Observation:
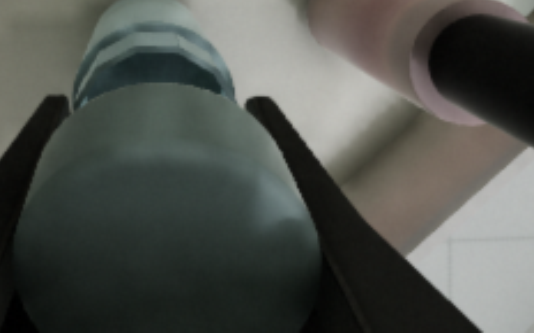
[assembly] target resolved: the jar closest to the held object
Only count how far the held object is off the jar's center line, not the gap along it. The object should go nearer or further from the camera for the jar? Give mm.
Nearer, 2.2 mm.
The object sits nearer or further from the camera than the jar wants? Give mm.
Further, 2.2 mm.
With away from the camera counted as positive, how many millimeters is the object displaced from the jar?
2.2 mm
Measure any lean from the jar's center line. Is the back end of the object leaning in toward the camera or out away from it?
away
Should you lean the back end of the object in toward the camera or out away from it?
toward
